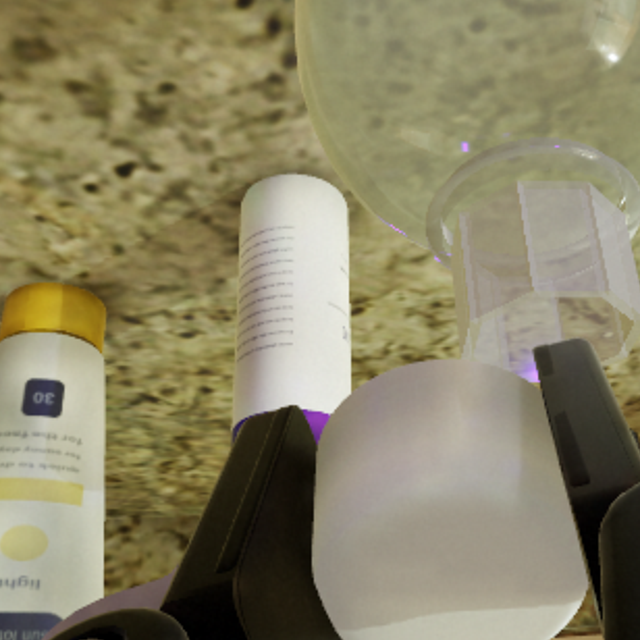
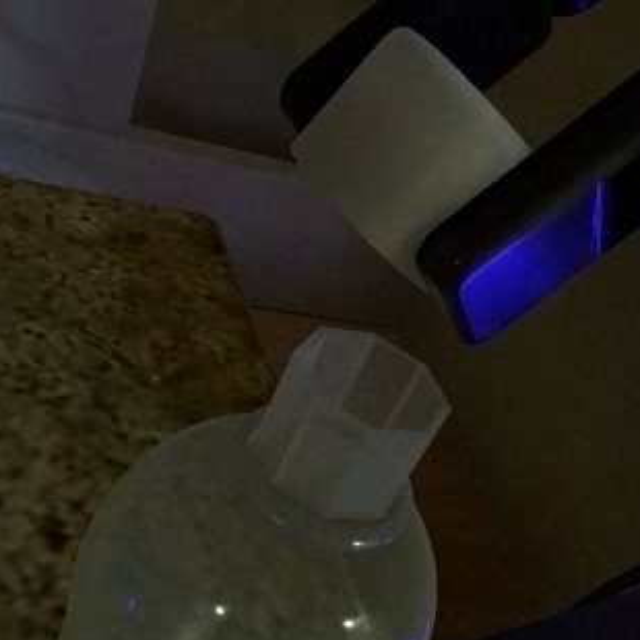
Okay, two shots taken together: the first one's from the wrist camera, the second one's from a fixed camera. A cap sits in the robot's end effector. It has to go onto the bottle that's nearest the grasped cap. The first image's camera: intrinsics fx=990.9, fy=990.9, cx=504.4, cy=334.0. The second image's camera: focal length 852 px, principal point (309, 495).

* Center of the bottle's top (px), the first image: (553, 340)
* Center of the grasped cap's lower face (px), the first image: (444, 459)
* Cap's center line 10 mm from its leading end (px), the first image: (449, 524)
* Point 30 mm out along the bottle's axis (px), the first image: (593, 586)
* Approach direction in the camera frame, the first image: [-0.12, -0.85, 0.51]
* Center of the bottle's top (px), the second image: (374, 381)
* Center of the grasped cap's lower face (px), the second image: (370, 224)
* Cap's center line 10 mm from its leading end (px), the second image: (425, 163)
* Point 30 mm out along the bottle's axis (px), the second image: (489, 175)
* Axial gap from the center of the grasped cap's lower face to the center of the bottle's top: 14.1 mm
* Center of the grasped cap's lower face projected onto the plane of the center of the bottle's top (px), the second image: (328, 311)
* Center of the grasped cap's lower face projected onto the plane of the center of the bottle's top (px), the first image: (434, 350)

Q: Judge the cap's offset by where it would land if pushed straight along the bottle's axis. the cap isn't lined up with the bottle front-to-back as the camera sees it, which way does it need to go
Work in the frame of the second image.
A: forward, toward the camera

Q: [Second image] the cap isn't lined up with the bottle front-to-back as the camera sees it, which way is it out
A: back, away from the camera

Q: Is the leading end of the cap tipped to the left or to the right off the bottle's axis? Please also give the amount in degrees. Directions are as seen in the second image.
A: 17° left

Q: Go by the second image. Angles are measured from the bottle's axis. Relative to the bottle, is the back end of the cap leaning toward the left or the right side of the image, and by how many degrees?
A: Toward the right side, 17 degrees

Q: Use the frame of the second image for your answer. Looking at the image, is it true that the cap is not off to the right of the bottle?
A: Yes

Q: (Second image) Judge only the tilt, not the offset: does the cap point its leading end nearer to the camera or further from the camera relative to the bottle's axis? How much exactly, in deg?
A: 18° nearer

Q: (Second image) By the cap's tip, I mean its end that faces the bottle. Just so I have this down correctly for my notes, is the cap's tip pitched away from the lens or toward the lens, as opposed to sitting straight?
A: Toward
